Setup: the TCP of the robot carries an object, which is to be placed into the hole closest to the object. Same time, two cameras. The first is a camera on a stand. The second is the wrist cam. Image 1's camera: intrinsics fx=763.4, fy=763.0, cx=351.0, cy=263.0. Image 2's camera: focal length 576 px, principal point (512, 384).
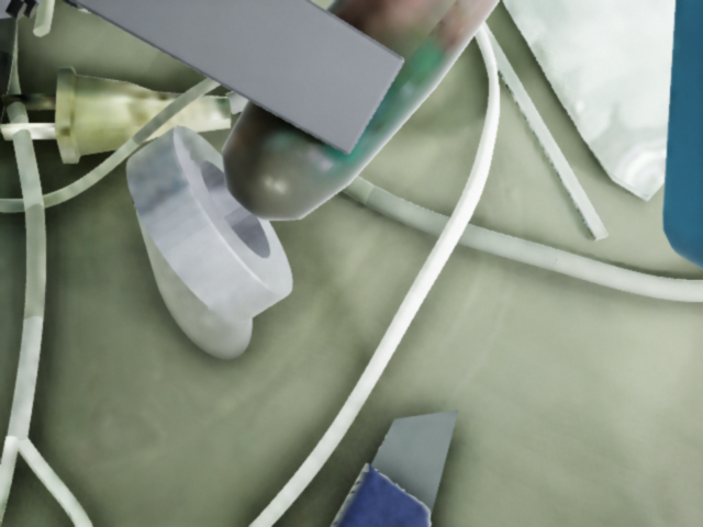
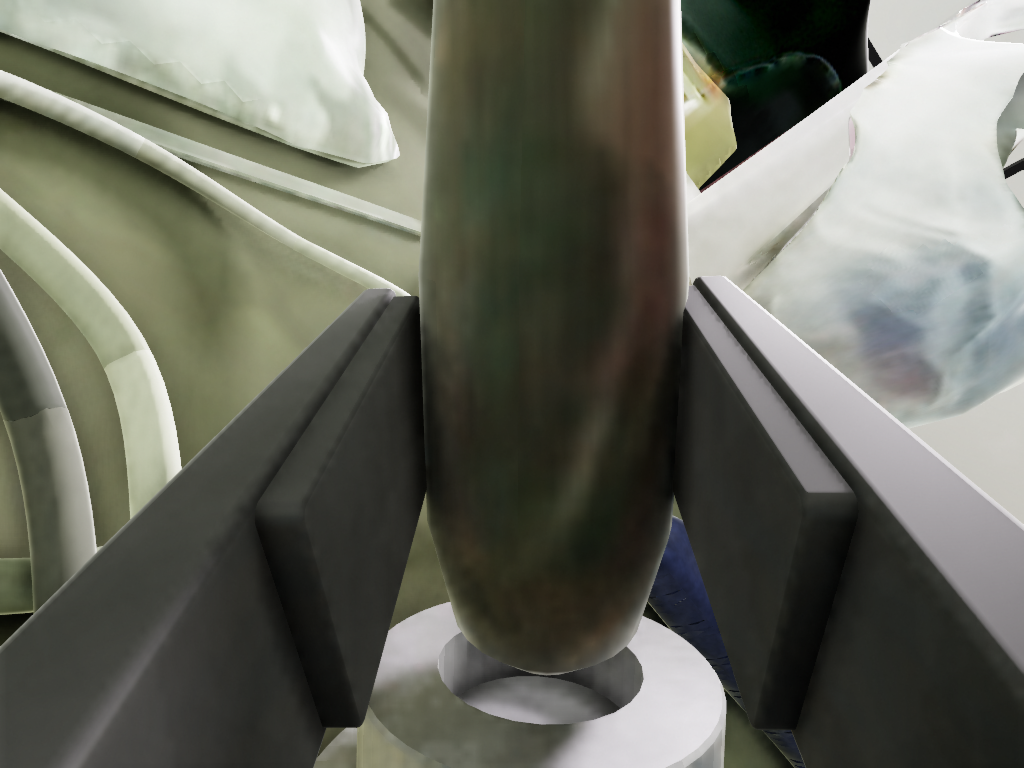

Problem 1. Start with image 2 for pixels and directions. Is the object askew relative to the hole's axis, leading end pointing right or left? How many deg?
Right, 1°
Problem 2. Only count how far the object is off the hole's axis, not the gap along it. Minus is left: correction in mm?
-1 mm
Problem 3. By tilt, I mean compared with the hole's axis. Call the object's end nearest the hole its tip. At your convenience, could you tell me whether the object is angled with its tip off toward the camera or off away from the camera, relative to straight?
Away
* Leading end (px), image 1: (244, 204)
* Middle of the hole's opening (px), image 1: (236, 209)
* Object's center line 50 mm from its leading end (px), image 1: (378, 51)
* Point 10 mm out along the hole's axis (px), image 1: (268, 188)
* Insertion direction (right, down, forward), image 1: [-0.84, 0.53, 0.16]
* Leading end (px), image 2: (545, 643)
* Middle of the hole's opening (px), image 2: (539, 661)
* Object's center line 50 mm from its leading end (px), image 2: (551, 297)
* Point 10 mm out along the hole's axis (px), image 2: (542, 593)
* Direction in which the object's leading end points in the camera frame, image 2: [0.00, 0.96, 0.28]
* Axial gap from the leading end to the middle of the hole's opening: 3 mm
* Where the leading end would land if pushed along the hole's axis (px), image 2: (544, 661)
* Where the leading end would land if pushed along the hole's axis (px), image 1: (236, 209)
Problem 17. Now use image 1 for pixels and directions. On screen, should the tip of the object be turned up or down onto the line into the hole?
up
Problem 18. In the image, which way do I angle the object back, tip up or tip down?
Tip up
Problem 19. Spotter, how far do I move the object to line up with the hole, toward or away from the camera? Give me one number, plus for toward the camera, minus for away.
-1 mm
